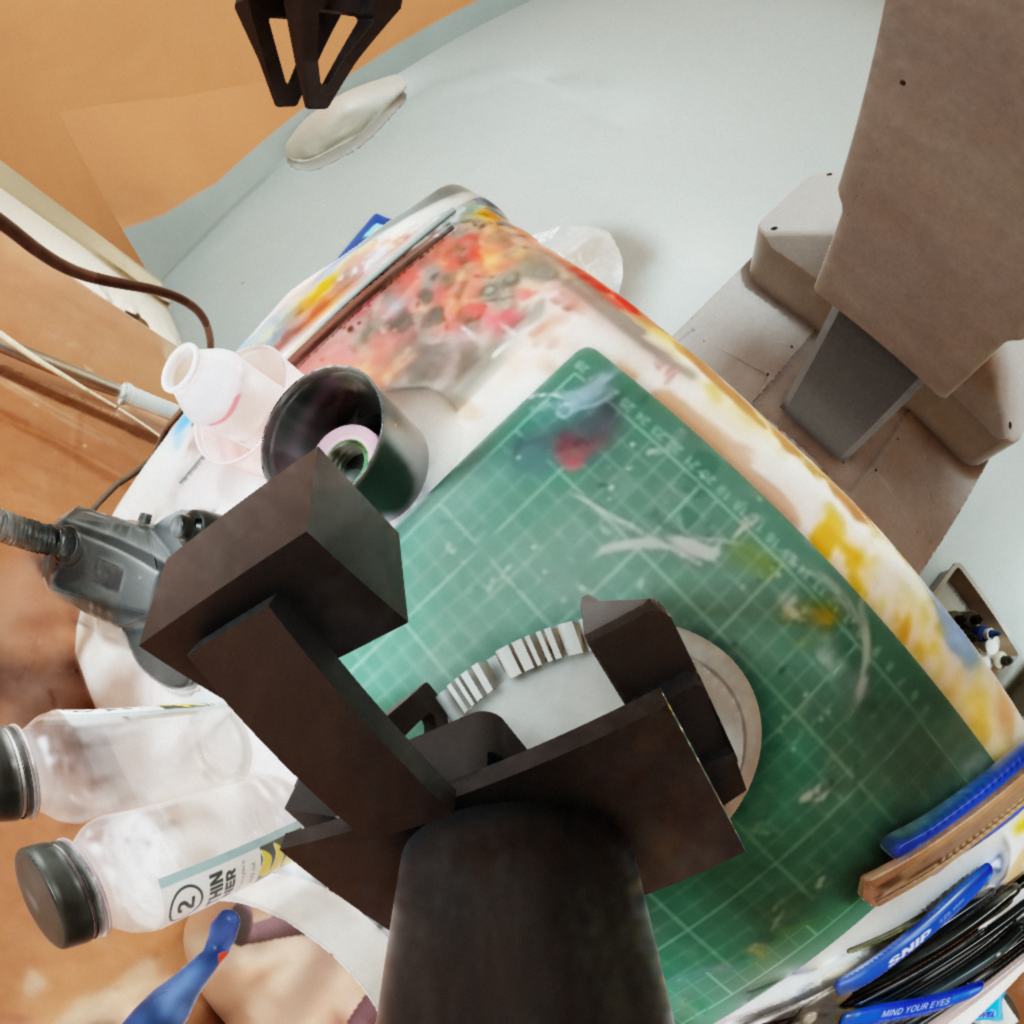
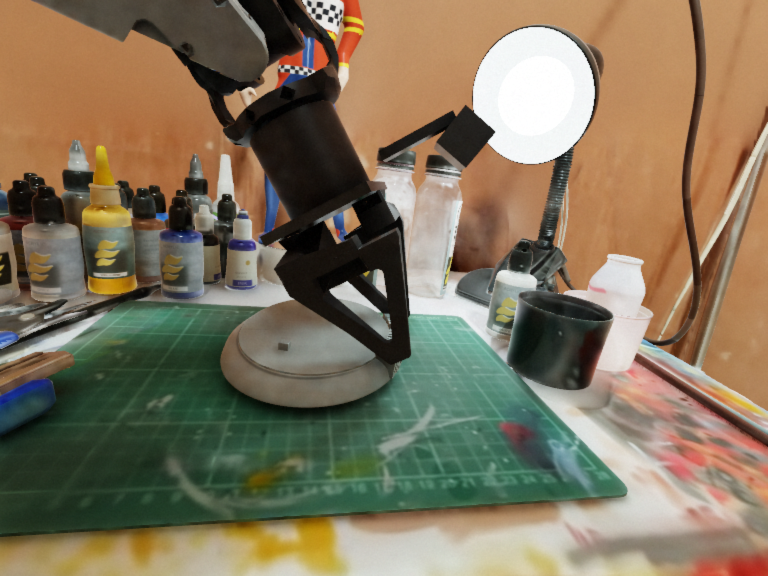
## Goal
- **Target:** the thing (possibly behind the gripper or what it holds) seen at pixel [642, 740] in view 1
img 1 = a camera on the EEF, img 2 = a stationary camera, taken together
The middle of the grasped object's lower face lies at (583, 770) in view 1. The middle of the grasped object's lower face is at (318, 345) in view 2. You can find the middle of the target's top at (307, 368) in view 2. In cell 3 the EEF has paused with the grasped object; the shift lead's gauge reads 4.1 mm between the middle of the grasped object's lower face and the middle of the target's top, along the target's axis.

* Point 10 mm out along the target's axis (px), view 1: (642, 746)
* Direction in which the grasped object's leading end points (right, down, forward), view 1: [0.26, 0.21, 0.94]
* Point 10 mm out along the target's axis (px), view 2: (308, 354)
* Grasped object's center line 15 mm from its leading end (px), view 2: (319, 325)
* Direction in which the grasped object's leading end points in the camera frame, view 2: [-0.12, 0.95, 0.27]
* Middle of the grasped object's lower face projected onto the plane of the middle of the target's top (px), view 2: (317, 350)
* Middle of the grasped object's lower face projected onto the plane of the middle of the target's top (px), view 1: (584, 767)
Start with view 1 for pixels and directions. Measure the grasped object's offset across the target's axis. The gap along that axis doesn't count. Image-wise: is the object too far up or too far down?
Too far down
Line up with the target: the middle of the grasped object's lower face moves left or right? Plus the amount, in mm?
Right, 24.5 mm
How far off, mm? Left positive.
24.5 mm
